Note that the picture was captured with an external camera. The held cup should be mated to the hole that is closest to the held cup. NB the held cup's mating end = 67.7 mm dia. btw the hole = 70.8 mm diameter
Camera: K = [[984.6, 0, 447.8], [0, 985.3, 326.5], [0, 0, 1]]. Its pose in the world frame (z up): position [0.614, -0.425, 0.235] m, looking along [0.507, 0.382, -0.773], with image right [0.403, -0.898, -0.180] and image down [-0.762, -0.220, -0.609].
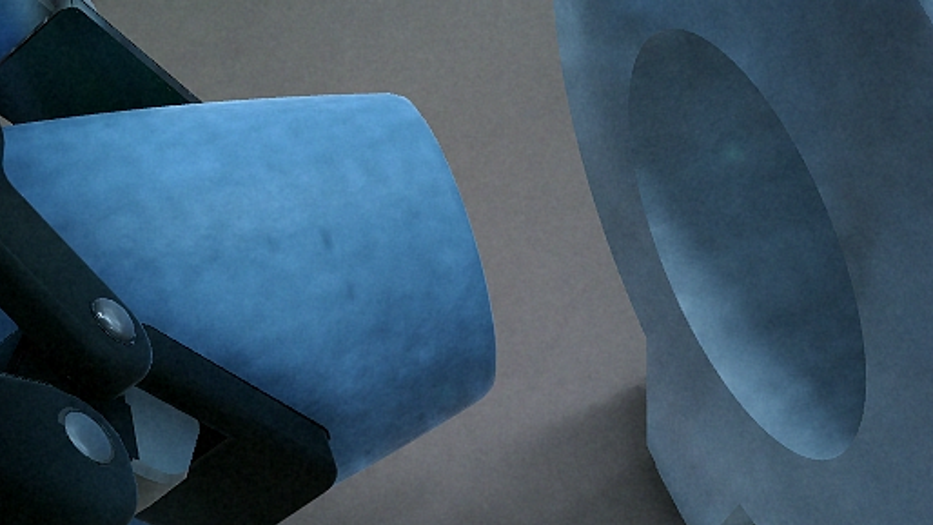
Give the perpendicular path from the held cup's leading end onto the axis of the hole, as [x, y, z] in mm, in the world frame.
[-17.1, -16.3, 0.3]

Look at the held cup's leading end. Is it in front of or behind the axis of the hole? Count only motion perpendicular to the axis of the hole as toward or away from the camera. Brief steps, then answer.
Leading end at (443, 246), hole at (728, 249)
Gap along the axis ≈ 40.4 mm
Pushed straight in, it lands at (659, 161)
Its miss has a component of 32.9 px away from the viewer
Scale that way ≈ 2.11 px/mm
Offset = 32.9 / 2.11 = 15.6 mm
Final answer: Behind

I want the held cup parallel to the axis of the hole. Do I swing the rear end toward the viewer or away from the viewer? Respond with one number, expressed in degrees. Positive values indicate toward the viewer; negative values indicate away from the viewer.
-6

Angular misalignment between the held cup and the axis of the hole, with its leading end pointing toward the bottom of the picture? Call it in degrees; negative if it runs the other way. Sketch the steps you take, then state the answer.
Leading end at (443, 246)
30 mm back along its center line: (272, 298)
If it were straight, that would be at (277, 310)
The difference has a component of 12.4 px toward the top of the picture
At about 6.02 px/mm, that's 12.4 / 6.02 = 2.1 mm
Its rear end leans asin(2.1 / 30) = 4° that way, so its leading end points toward the bottom of the picture
Final answer: 4

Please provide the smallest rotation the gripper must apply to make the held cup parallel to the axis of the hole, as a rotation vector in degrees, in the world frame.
[-5, -5, -1]

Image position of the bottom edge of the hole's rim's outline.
(808, 457)

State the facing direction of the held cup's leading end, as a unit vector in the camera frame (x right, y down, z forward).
[0.94, -0.30, 0.18]

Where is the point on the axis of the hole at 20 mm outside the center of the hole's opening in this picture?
(612, 295)

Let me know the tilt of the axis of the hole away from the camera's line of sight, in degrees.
69
